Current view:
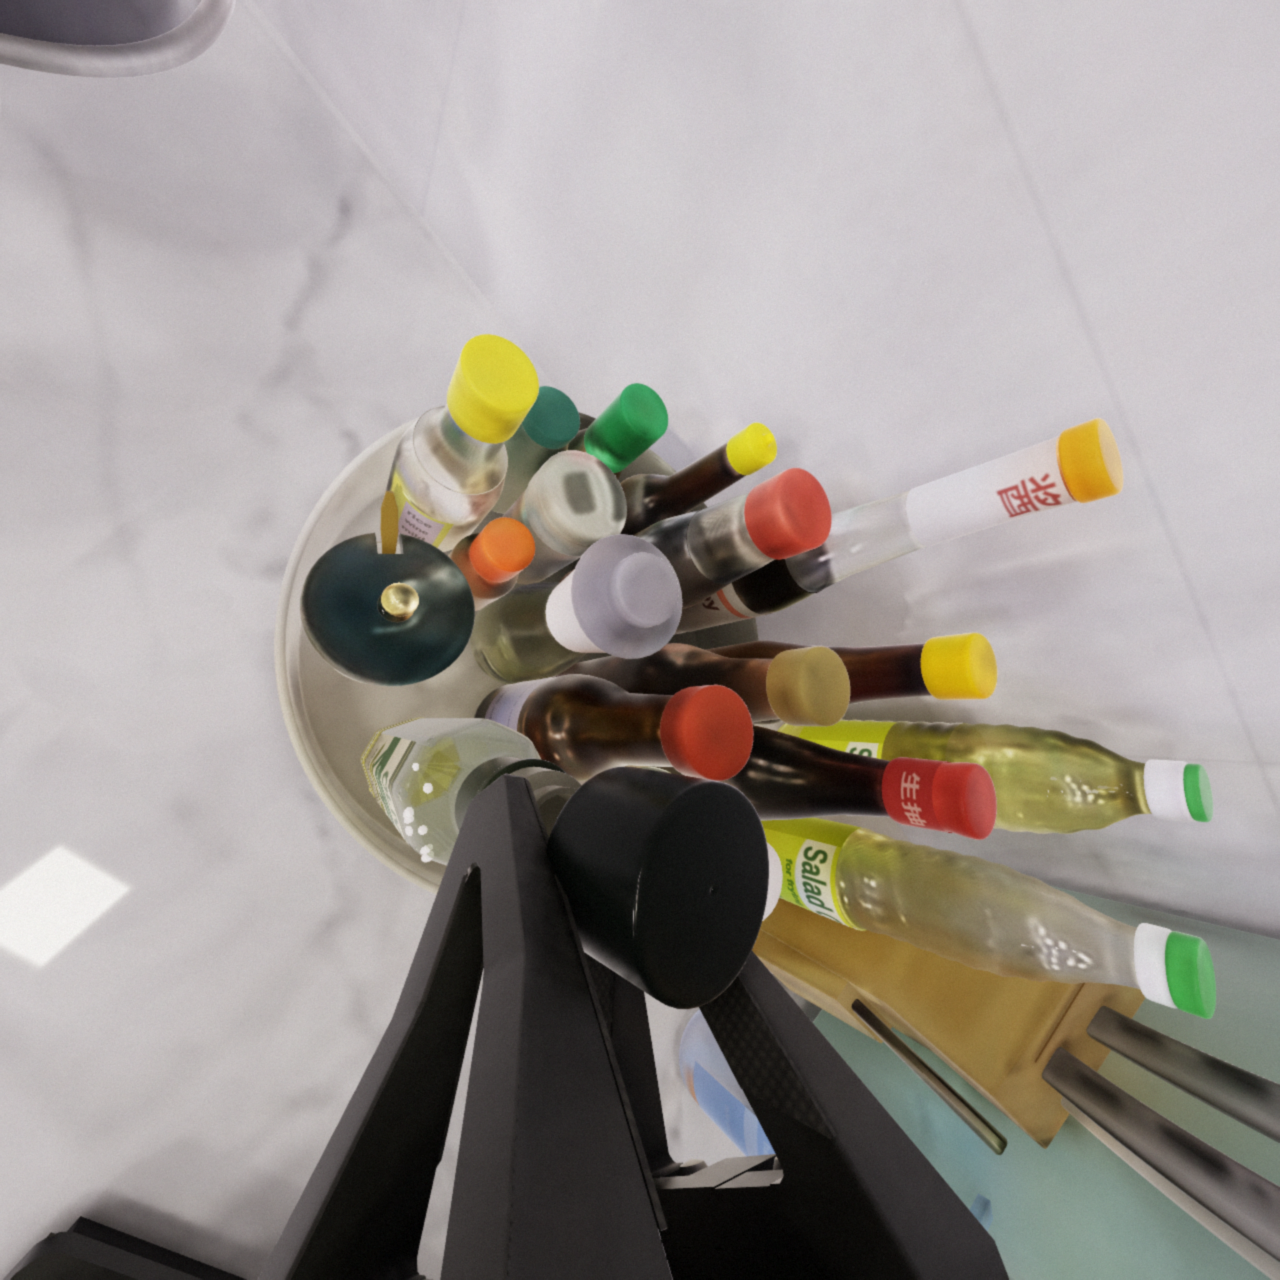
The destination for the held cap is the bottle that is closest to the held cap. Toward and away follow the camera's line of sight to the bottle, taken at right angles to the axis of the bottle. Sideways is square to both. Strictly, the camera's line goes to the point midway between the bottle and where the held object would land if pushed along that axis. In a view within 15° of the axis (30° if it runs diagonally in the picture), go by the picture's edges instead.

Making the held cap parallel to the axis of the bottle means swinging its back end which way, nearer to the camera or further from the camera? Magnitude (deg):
Nearer, 10 degrees
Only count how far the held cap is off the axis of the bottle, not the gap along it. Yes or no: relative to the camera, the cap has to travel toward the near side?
No
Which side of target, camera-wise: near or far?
Near.
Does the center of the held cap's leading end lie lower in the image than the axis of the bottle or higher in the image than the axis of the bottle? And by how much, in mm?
Higher, 0.6 mm
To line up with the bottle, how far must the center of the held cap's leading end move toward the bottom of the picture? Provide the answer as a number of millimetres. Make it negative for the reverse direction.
+0.6
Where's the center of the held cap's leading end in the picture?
(615, 853)
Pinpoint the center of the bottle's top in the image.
(562, 831)
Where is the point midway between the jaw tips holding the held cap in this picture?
(568, 799)
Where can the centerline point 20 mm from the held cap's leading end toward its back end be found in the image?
(702, 886)
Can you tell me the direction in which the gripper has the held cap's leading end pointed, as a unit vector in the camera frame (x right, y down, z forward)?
[-0.67, 0.08, 0.73]
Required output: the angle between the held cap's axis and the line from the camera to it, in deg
43 degrees
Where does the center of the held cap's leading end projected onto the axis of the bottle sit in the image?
(622, 860)
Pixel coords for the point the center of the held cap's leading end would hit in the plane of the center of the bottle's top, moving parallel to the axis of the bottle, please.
(557, 825)
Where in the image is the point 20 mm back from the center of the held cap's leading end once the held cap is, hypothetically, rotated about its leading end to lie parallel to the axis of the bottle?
(685, 886)
